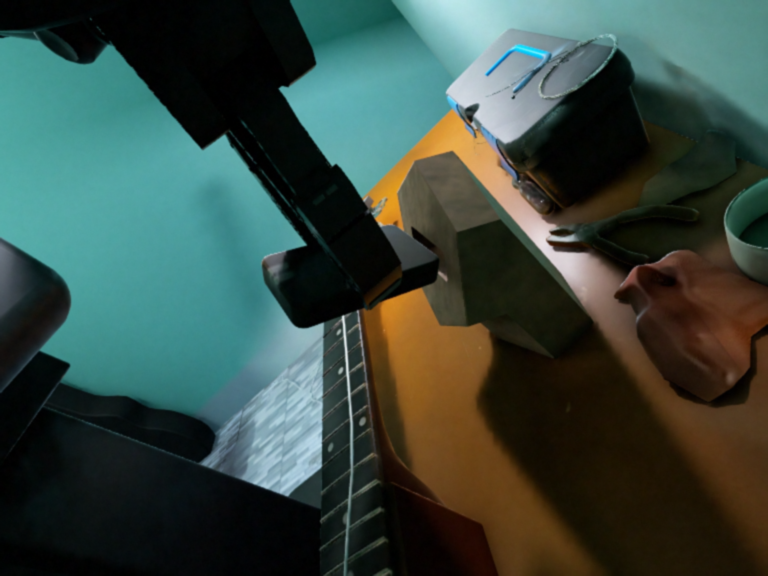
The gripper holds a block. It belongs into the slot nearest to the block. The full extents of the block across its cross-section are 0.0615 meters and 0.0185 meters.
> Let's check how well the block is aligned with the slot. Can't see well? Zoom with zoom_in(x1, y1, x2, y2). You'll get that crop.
zoom_in(210, 80, 530, 400)
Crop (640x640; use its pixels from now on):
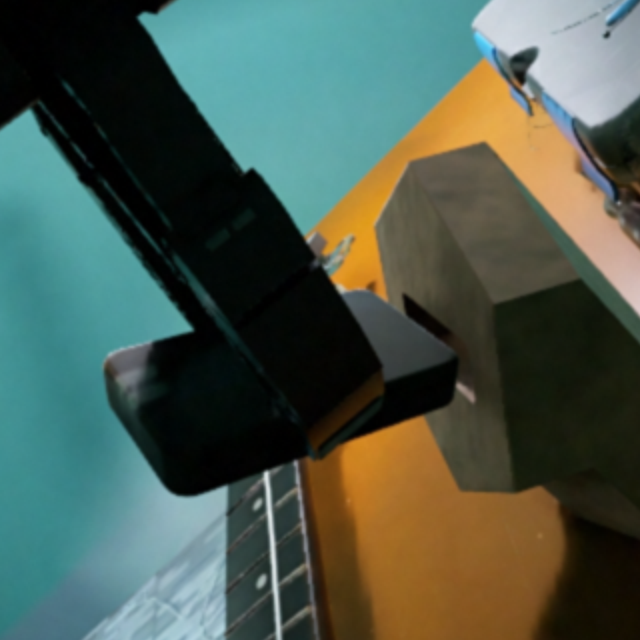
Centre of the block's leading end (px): (412, 340)
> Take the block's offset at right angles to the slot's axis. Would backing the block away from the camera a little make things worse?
No
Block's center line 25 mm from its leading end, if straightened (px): (347, 360)
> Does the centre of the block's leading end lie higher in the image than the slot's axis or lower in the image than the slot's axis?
Higher
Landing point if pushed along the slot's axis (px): (439, 332)
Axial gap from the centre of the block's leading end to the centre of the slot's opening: 10.5 mm
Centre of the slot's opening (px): (435, 343)
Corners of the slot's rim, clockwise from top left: (401, 290), (467, 344), (475, 405), (410, 342)
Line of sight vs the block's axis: 57°
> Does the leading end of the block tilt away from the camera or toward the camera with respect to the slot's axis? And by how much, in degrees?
18° away
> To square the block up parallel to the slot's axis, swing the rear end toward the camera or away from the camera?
Away
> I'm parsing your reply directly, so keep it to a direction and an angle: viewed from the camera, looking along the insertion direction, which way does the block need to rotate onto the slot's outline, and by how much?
counterclockwise 13°
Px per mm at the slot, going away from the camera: 0.8
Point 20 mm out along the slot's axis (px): (385, 358)
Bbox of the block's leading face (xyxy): [368, 287, 463, 398]
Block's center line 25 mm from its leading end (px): (354, 358)
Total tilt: 18°
